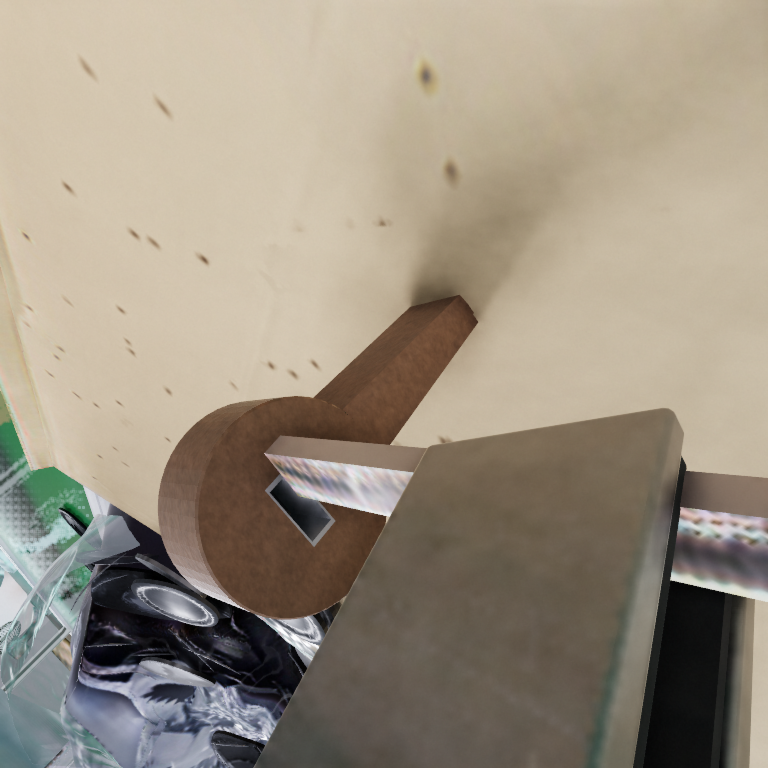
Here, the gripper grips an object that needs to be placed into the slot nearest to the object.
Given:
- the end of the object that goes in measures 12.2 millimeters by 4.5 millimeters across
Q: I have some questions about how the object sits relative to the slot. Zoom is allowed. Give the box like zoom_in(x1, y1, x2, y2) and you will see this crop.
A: zoom_in(200, 340, 440, 580)
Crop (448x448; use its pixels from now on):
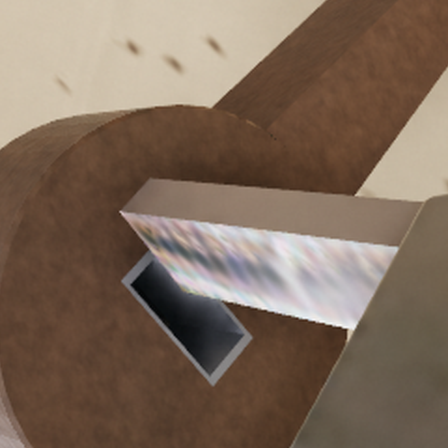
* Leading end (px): [162, 234]
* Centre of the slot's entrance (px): [189, 310]
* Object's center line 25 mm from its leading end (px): [316, 261]
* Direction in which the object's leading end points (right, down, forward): [-0.63, 0.00, 0.78]
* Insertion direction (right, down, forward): [-0.60, 0.07, 0.80]
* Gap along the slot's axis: 3 mm
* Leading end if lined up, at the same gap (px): [201, 311]
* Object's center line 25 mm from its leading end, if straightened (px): [307, 241]
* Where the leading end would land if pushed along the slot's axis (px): [150, 234]

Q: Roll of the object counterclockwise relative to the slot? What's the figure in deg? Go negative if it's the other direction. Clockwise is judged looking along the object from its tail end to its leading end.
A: 2

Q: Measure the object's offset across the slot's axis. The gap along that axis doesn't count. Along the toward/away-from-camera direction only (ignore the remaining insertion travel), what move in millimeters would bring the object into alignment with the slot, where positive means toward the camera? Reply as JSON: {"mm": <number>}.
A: {"mm": -5}

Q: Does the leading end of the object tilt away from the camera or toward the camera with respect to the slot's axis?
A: Toward

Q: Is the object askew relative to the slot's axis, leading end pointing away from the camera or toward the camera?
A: Toward

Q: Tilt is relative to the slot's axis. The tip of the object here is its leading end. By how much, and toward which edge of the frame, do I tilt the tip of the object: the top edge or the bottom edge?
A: 4° toward the bottom edge

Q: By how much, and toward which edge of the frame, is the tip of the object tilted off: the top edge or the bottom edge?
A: 4° toward the top edge
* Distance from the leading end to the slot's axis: 9 mm
